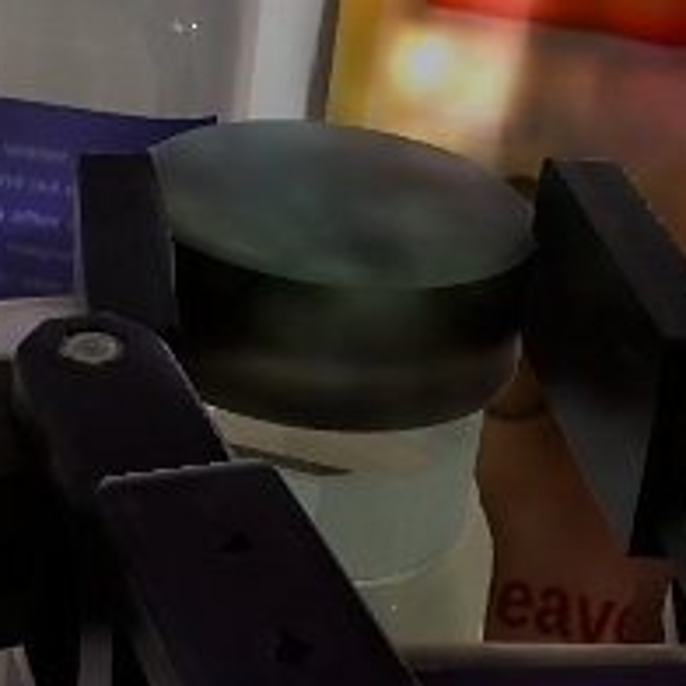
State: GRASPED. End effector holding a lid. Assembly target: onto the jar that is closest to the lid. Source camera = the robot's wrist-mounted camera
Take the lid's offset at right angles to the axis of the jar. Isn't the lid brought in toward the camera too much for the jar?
No
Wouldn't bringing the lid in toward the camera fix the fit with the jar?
Yes
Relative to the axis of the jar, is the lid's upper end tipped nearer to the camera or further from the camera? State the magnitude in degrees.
further, 1 deg
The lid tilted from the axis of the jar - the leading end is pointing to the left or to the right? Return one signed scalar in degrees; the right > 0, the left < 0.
0
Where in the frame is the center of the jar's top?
(304, 384)
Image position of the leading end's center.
(310, 326)
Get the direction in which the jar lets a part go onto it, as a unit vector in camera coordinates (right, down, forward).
[-0.07, 0.93, 0.35]
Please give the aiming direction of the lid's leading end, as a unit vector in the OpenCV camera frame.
[-0.08, 0.94, 0.34]
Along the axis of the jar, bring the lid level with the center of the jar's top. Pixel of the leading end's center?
(304, 376)
